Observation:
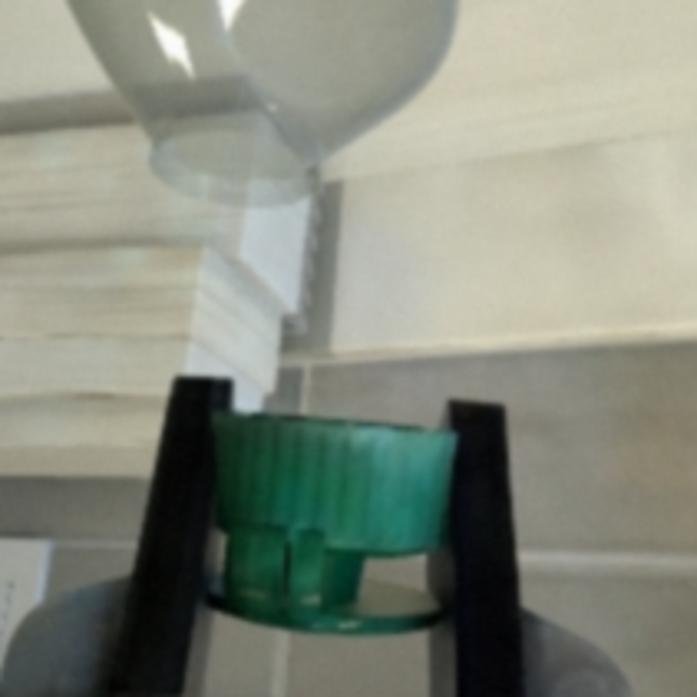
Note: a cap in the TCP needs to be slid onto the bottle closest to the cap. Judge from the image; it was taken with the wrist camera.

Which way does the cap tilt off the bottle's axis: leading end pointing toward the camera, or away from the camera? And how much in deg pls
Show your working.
If it were straight, the cap would be seen about 77° from end-on
It's seen about 91° from end-on
Its tail end leans 91 - 77 = 14° away from the camera, so its leading end points toward the camera
So: 14° toward
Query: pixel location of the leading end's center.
(334, 420)
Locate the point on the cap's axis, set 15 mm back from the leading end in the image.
(323, 554)
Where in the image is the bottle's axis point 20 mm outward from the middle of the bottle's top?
(220, 283)
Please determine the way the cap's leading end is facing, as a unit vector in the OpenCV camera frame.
[0.09, -0.96, 0.25]
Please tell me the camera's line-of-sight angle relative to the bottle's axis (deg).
63
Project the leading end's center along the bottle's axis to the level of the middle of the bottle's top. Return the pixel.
(353, 152)
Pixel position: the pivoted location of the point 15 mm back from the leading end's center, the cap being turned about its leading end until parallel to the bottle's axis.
(324, 554)
